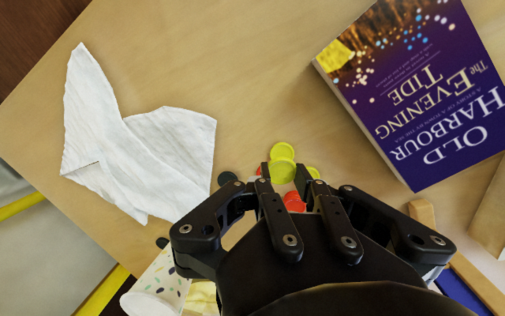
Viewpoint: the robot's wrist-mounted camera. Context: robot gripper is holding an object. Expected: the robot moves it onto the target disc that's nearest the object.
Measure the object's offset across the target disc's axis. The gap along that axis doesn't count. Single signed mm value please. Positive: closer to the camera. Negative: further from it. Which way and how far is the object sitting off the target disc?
5.8
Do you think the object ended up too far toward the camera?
Yes
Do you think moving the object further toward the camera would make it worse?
Yes
